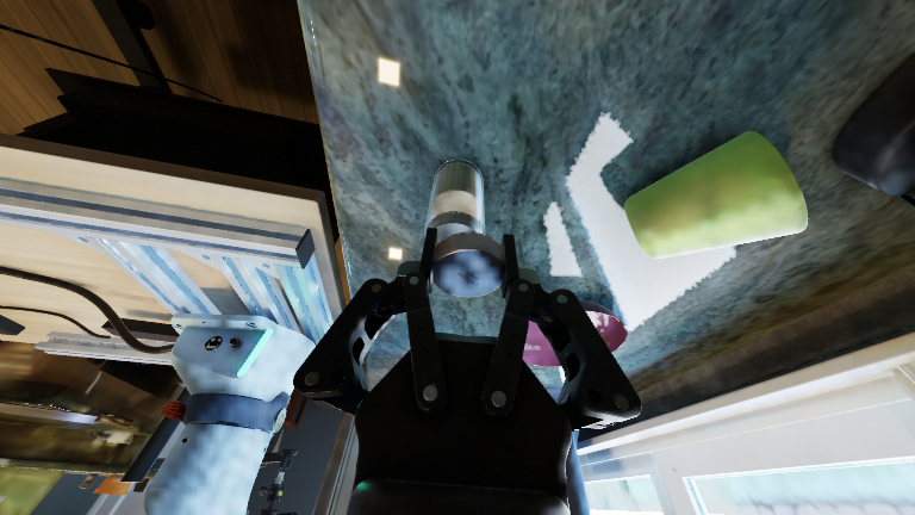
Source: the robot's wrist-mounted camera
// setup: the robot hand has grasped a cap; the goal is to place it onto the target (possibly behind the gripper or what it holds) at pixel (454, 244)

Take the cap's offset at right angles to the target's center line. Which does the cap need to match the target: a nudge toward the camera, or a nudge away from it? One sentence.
It needs a nudge away from the camera.
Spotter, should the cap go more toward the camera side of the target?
No
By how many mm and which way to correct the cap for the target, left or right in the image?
9.8 mm left
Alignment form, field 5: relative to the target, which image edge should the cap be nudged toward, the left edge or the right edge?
Left edge
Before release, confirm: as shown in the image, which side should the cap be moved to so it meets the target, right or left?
Left
